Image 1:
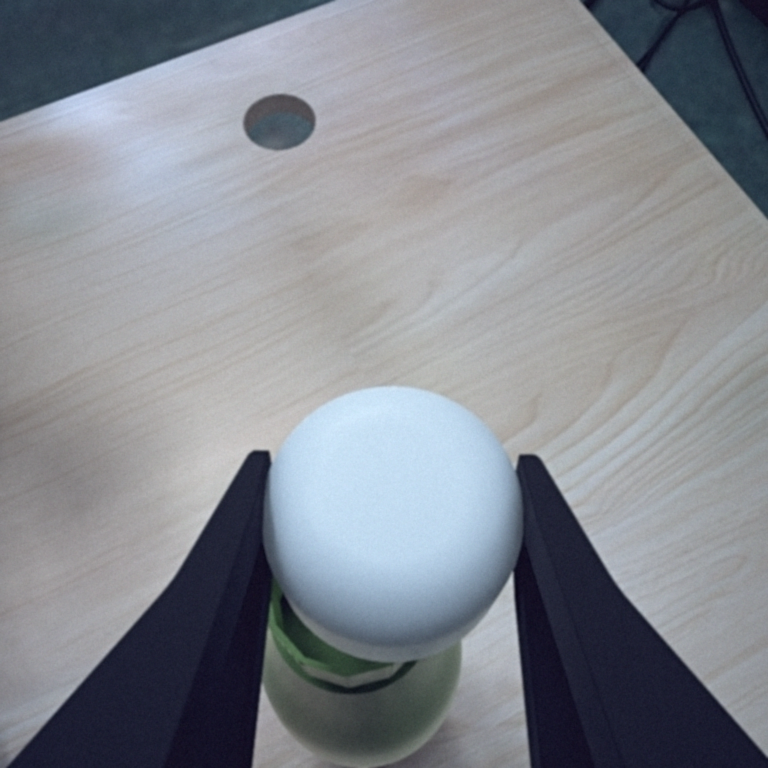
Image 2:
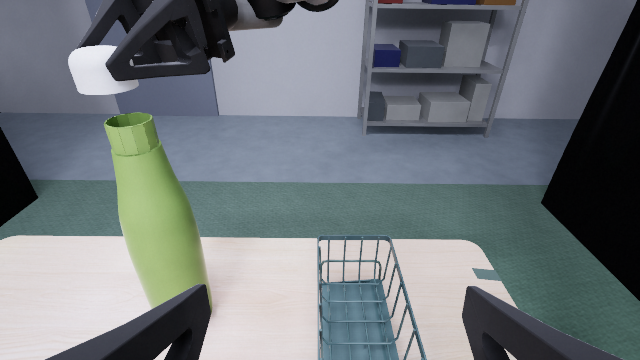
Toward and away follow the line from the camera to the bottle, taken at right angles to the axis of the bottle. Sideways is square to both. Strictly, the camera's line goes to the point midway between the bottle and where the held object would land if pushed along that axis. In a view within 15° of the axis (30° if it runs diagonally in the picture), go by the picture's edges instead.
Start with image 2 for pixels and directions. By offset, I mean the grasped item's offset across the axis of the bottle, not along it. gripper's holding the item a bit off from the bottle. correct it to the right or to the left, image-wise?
to the right
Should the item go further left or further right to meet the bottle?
right
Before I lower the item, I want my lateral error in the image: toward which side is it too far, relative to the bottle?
The left.
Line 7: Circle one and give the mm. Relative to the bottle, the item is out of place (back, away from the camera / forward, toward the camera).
Back, away from the camera, 6 mm
